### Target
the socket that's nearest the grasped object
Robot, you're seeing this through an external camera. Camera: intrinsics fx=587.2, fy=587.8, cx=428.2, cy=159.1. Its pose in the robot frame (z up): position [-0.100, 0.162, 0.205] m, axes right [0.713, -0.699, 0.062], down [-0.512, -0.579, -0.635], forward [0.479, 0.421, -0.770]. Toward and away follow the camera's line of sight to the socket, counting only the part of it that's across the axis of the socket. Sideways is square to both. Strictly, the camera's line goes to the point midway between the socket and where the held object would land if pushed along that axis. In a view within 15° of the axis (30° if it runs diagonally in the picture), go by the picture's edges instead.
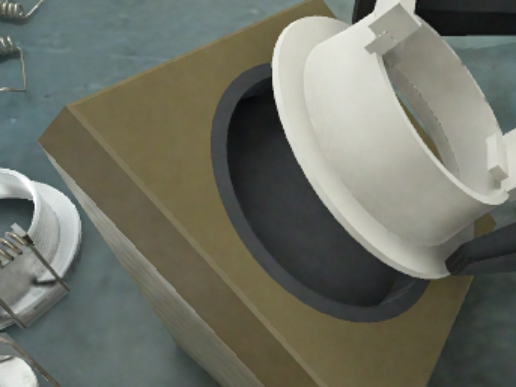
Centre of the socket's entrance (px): (341, 182)
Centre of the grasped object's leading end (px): (382, 144)
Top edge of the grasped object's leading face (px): (303, 20)
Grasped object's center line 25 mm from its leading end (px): (477, 84)
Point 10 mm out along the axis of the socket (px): (368, 164)
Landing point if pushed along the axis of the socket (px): (317, 188)
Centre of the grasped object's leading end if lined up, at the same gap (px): (405, 140)
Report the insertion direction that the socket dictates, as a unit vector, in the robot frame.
[-0.49, 0.46, -0.74]
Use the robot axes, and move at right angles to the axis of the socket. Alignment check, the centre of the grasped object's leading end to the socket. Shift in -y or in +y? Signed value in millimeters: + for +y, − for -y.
+0.5
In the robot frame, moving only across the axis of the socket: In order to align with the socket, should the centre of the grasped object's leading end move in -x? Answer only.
No
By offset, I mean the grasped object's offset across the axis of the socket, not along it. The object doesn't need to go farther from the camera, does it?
Yes, it does.
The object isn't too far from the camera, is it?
No, it isn't.
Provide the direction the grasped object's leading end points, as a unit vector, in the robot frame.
[-0.59, 0.46, -0.67]
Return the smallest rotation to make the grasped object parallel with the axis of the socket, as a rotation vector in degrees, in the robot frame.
[-1, -6, -3]
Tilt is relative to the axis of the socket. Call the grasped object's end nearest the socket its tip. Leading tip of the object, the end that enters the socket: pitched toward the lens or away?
Toward the lens
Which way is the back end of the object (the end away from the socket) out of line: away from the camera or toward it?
Away from the camera
